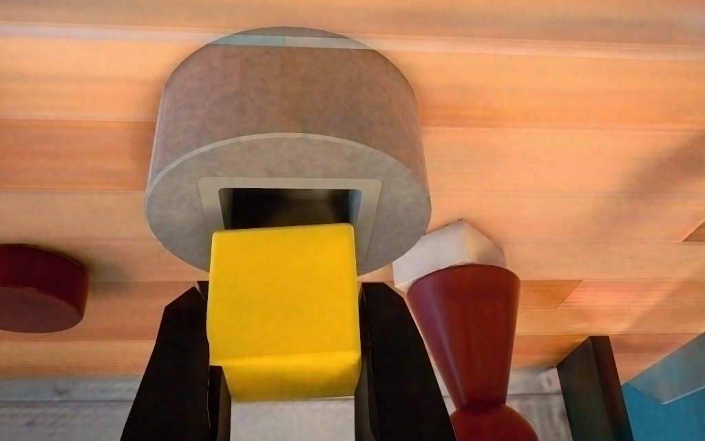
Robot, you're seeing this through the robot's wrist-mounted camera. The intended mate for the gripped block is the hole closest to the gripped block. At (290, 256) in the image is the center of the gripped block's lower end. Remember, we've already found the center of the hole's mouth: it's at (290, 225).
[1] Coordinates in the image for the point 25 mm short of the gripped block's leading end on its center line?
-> (290, 363)

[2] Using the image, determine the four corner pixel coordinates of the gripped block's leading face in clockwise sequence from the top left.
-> (211, 228), (353, 220), (356, 279), (238, 286)

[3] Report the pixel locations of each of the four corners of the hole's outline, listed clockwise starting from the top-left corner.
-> (217, 187), (362, 189), (350, 256), (229, 257)

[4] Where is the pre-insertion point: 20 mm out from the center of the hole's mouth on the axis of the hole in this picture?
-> (290, 306)

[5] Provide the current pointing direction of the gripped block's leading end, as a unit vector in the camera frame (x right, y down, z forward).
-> [-0.05, -0.86, 0.50]

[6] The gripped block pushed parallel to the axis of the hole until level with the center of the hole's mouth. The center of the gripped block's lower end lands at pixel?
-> (290, 232)

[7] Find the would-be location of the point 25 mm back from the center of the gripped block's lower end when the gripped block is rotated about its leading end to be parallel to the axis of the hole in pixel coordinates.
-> (290, 362)

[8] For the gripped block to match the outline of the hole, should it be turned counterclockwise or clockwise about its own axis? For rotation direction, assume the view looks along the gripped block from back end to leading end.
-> Clockwise

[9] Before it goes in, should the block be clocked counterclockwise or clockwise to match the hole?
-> clockwise

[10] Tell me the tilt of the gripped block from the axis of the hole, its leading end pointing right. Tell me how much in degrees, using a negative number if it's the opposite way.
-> -0.3

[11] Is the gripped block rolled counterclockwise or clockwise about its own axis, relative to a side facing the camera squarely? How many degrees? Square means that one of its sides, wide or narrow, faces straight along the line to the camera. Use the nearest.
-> Counterclockwise, 6.9 degrees

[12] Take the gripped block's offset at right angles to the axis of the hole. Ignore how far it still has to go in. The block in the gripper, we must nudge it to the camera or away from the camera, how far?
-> To the camera, 3.0 mm.
